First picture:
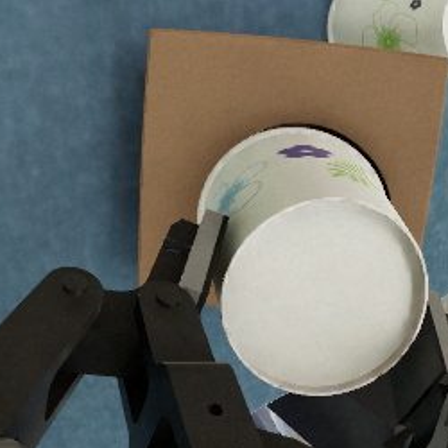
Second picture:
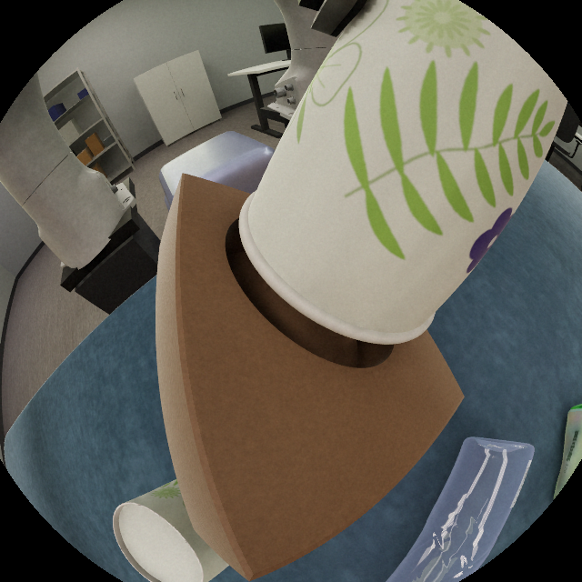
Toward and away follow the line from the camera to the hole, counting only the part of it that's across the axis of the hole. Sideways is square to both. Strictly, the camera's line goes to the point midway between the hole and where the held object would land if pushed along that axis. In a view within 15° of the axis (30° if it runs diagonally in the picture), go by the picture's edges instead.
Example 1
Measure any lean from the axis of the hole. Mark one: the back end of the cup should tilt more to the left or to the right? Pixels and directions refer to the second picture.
right
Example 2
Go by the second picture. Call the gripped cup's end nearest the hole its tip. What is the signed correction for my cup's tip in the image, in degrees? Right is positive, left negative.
-6.5°
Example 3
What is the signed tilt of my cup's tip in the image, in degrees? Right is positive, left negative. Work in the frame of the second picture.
6.5°
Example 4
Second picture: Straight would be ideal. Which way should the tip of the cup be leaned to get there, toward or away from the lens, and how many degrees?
Toward the lens, 14.9°
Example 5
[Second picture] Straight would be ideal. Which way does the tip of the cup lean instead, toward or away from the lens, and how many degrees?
Away from the lens, 14.9°
